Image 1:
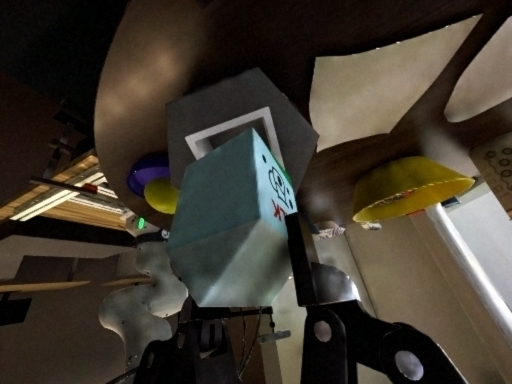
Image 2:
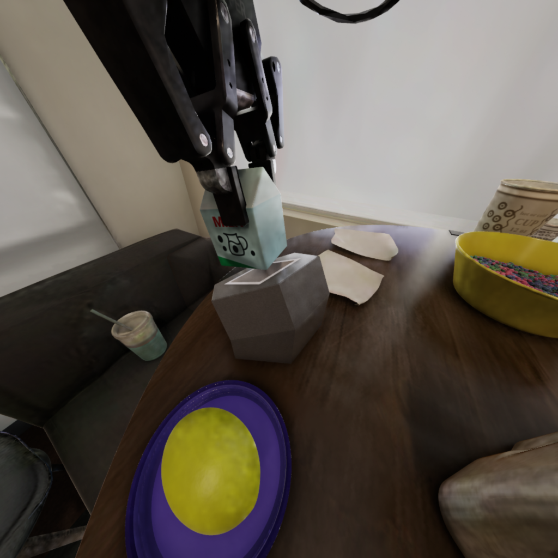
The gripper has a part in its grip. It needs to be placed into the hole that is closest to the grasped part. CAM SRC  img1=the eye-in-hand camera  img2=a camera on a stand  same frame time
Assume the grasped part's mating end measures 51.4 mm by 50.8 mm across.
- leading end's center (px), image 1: (241, 172)
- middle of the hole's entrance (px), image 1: (241, 162)
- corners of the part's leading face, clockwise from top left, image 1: (185, 165), (252, 125), (290, 177), (234, 200)
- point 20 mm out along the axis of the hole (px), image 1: (241, 175)
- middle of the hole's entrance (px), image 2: (261, 271)
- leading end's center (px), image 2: (255, 255)
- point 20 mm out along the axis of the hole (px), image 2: (255, 253)
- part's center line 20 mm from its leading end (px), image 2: (251, 237)
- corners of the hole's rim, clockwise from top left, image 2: (229, 282), (262, 264), (295, 260), (260, 281)
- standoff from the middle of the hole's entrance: 17 mm
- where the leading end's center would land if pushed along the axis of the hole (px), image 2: (261, 271)
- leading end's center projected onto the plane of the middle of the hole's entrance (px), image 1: (241, 161)
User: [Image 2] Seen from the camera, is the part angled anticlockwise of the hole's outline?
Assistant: Yes
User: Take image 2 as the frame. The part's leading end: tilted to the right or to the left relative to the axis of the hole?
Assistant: left
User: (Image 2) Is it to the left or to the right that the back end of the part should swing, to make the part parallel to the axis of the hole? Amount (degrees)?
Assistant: 6 degrees left
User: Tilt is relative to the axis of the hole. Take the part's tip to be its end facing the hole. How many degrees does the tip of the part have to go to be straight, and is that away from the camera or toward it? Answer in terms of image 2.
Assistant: 19°, toward the camera
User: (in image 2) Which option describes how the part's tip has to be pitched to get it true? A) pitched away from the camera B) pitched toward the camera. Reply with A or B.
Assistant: B
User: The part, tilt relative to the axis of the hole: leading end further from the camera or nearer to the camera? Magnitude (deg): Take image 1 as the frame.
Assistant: 20 degrees nearer
